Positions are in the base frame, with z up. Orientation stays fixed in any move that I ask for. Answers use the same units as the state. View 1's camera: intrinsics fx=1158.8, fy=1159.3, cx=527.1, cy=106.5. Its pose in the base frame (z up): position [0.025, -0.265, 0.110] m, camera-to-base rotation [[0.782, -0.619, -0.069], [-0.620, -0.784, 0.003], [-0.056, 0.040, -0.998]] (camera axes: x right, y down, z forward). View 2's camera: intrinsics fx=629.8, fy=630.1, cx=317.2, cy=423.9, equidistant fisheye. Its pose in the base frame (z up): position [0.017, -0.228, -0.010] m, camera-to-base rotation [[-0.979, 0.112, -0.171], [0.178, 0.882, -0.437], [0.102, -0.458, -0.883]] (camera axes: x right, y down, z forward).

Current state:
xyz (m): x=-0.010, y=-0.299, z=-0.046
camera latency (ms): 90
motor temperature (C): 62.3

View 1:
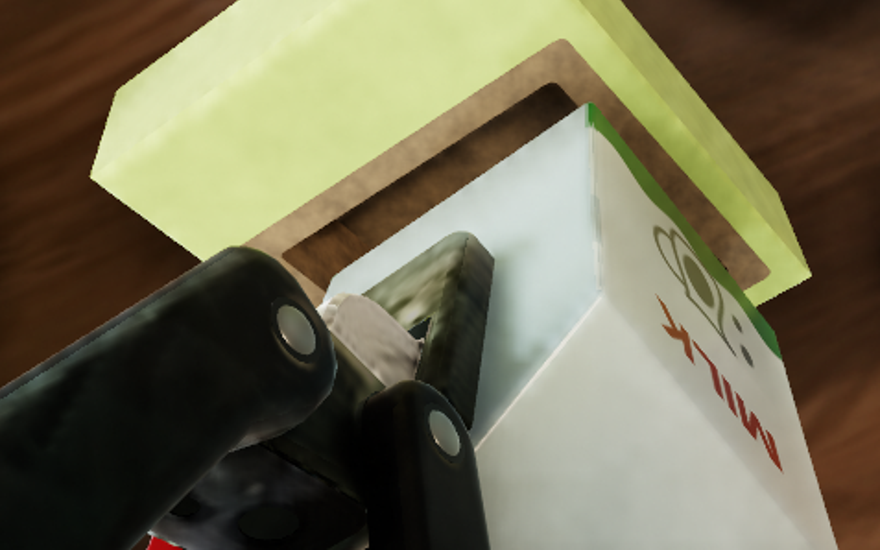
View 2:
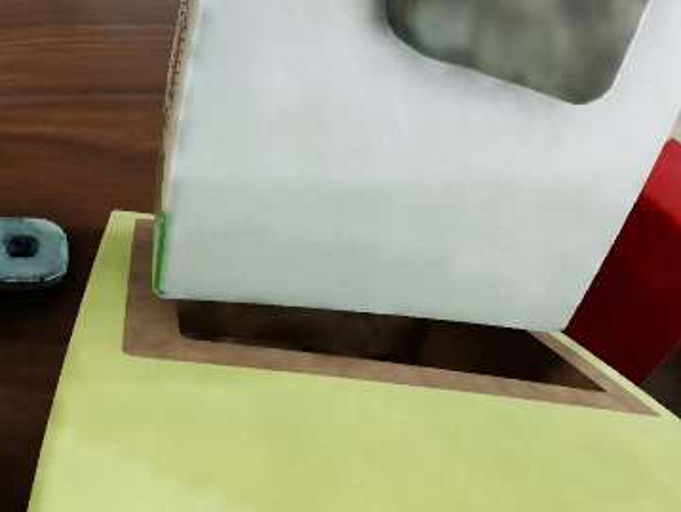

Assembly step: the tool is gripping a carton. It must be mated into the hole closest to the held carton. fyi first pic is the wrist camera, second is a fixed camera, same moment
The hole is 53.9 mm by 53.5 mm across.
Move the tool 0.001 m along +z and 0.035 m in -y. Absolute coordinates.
x=-0.010, y=-0.334, z=-0.045

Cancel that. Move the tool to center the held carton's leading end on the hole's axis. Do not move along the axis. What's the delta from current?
x=-0.005, y=0.003, z=0.000
